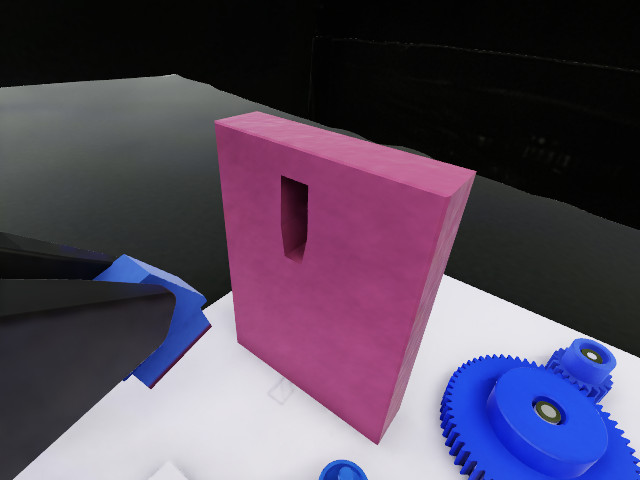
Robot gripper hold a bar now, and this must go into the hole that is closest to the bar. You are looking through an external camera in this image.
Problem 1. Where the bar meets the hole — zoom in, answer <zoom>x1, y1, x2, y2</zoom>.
<zoom>150, 140, 350, 340</zoom>
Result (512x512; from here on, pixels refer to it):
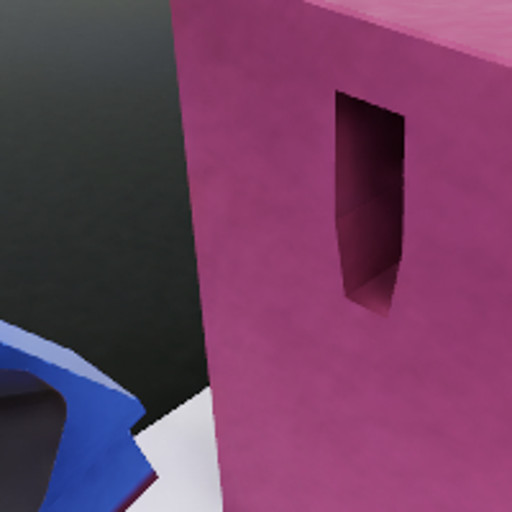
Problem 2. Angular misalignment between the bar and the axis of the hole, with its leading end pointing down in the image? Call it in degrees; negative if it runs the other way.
-12
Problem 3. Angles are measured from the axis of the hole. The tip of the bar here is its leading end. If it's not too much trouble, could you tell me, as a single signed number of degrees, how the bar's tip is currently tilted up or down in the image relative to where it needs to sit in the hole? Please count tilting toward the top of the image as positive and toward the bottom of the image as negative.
+12°
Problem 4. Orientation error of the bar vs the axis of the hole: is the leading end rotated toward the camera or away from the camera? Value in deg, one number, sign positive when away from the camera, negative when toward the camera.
-11
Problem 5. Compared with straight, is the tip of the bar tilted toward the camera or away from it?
The tip is tilted 11° toward the camera.
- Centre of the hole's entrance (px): (368, 213)
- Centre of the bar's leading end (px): (102, 367)
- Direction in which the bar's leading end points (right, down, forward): [0.58, -0.63, 0.51]
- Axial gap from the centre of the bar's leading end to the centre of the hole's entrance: 35 mm
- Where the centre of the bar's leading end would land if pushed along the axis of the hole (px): (366, 213)
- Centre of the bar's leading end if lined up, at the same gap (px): (103, 367)
